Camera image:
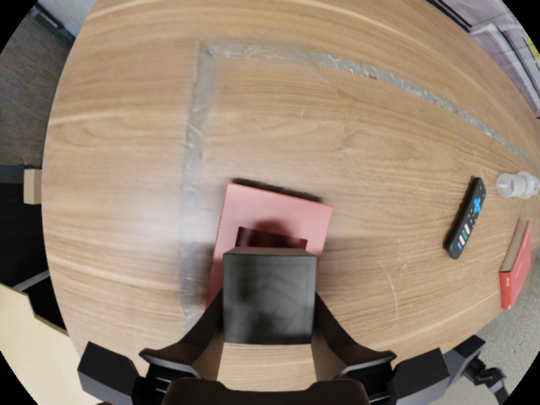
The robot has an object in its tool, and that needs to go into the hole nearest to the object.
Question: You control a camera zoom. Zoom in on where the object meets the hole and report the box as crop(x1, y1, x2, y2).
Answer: crop(170, 190, 340, 360)
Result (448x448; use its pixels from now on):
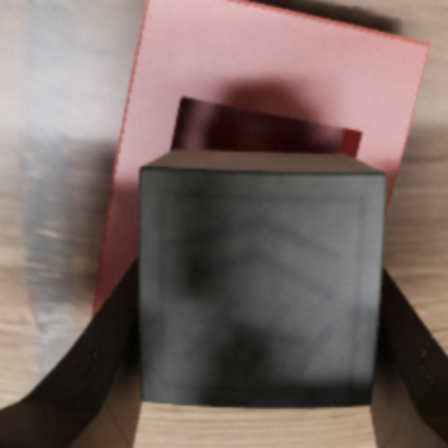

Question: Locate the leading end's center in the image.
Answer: [257, 242]

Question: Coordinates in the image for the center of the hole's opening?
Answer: [252, 207]

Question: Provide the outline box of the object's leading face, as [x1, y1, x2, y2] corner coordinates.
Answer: [171, 148, 346, 326]

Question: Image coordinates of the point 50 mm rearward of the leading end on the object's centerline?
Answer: [259, 296]

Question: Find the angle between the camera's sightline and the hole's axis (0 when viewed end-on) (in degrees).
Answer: 23 deg

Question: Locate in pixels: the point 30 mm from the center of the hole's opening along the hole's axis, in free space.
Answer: [265, 249]

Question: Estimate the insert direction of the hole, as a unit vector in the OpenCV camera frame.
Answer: [-0.12, -0.07, 0.99]

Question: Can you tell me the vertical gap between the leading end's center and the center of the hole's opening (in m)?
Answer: 0.008 m

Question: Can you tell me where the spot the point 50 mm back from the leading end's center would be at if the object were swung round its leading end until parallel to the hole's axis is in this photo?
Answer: [284, 336]

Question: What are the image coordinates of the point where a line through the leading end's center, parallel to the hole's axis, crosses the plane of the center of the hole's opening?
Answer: [254, 231]

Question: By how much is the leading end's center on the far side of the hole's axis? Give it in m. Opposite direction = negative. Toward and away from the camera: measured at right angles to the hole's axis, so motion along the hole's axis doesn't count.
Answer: +0.008

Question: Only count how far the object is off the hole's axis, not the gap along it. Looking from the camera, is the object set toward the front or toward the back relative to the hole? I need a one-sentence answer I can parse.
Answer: It is set toward the back.

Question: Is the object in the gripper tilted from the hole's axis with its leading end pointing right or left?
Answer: Right

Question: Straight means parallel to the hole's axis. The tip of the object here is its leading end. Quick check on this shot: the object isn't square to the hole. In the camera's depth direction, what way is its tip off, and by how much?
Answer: Away from the camera, 13°

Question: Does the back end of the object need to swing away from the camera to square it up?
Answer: Yes

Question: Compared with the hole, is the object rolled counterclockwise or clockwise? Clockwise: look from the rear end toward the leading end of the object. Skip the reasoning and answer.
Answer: Counterclockwise

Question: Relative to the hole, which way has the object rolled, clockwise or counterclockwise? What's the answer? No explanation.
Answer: Counterclockwise
